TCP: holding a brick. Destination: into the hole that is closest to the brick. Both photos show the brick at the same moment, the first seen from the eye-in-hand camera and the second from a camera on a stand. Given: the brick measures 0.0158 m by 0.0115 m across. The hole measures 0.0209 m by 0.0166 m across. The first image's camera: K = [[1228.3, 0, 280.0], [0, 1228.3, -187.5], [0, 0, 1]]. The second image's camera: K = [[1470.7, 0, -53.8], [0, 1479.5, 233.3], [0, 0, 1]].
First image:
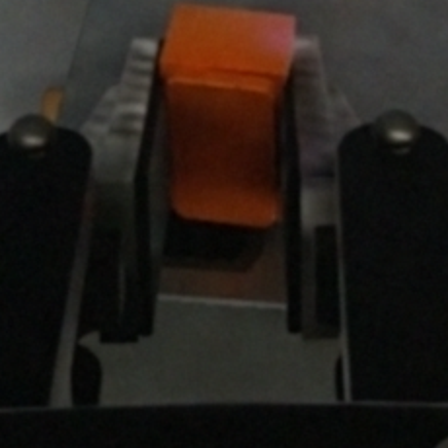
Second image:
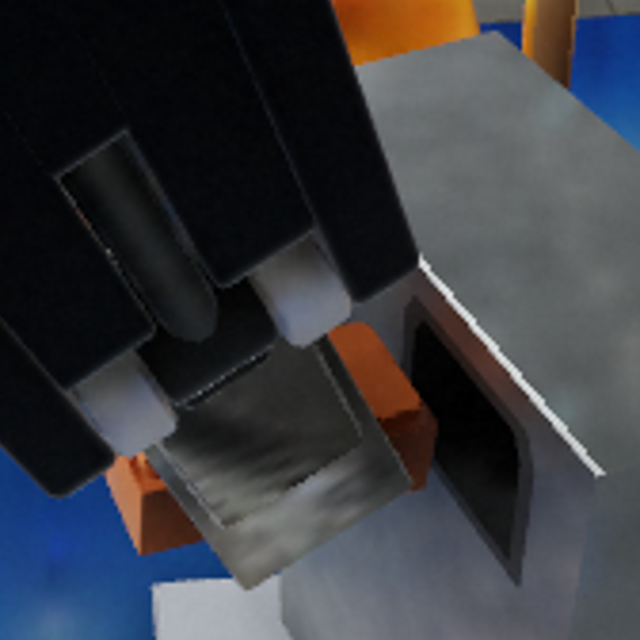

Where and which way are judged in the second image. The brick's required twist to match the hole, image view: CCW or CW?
CCW
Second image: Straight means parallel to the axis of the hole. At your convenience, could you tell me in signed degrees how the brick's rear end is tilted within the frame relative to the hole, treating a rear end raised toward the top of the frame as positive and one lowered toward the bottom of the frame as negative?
+2.6°
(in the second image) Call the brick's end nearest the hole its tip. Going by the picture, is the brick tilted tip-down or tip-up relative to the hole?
tip-down
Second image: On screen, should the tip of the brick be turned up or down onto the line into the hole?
up
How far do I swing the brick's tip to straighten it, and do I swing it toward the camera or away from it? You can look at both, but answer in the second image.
3.0°, toward the camera
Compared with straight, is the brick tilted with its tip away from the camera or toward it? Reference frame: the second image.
It's tilted with its tip away from the camera.
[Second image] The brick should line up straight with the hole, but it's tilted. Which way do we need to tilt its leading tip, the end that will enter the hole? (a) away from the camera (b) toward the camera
b
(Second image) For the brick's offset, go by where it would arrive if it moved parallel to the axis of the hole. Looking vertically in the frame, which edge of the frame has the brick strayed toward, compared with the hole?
The top edge
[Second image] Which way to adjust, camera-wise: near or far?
Near.
